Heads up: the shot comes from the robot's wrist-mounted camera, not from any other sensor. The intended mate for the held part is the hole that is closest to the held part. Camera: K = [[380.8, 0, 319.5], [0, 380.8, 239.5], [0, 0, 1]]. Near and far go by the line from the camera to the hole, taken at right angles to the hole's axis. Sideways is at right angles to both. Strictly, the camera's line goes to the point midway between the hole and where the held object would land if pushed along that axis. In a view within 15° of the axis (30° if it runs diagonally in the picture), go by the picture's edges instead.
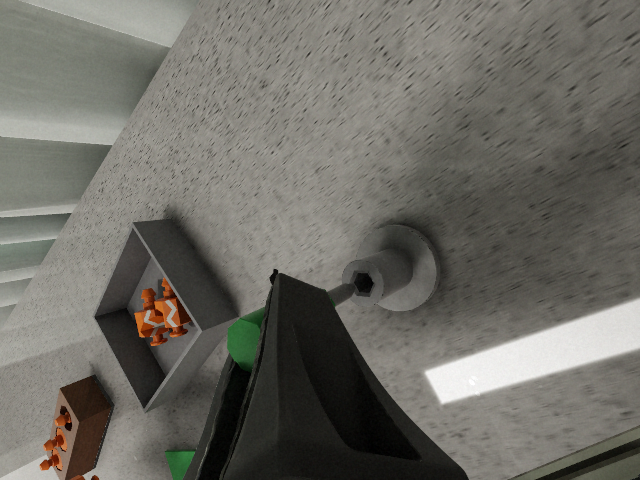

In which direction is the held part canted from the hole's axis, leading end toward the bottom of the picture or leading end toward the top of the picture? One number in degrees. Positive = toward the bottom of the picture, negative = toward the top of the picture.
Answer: -2

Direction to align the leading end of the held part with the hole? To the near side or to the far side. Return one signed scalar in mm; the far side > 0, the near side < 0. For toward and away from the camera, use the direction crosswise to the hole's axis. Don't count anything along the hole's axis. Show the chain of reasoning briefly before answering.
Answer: Leading end at (352, 287), hole at (362, 283)
Gap along the axis ≈ 2.7 mm
Pushed straight in, it lands at (355, 285)
Its miss has a component of 6.8 px to the far side
Scale that way ≈ 1.84 px/mm
Offset = 6.8 / 1.84 = 3.7 mm
So: -3.7

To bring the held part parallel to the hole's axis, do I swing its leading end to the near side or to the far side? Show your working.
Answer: If it were straight, the held part would be seen about 34° from end-on
It's seen about 30° from end-on
Its back end leans 34 - 30 = 4° to the near side, so its leading end points to the far side
So: near side

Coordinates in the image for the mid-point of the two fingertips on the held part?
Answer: (280, 297)

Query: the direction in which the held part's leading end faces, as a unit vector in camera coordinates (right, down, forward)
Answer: [0.50, -0.14, 0.85]
